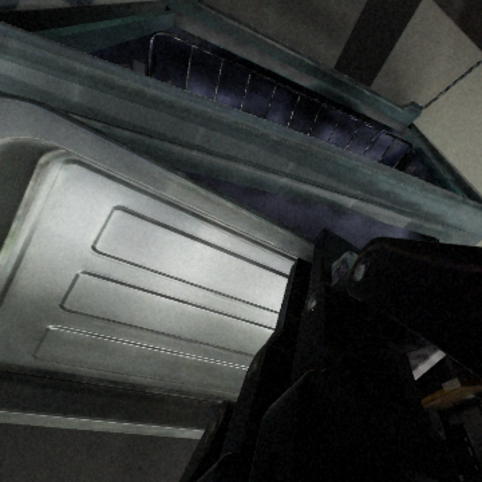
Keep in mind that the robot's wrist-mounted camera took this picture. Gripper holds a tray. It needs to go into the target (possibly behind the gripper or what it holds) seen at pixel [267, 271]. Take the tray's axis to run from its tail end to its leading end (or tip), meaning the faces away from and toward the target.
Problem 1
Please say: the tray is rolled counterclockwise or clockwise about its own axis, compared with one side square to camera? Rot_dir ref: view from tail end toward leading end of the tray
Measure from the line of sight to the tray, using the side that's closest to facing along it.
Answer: clockwise

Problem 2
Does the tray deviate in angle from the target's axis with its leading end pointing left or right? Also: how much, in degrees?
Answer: right, 1°

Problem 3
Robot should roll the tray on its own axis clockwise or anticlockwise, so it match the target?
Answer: anticlockwise

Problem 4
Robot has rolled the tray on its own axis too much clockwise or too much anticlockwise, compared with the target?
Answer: clockwise

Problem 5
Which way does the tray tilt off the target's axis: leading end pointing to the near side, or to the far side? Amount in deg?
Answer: far side, 14°

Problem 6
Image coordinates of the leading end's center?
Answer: (246, 334)

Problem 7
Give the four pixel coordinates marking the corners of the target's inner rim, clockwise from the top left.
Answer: (24, 124), (448, 239), (354, 324), (67, 307)

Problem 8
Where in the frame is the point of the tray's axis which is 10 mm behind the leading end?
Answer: (243, 353)

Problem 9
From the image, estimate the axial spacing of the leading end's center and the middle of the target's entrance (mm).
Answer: 39 mm

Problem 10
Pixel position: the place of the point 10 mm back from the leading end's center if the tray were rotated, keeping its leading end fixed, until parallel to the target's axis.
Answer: (243, 355)

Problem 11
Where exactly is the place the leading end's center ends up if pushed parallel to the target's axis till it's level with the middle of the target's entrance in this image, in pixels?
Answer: (255, 270)
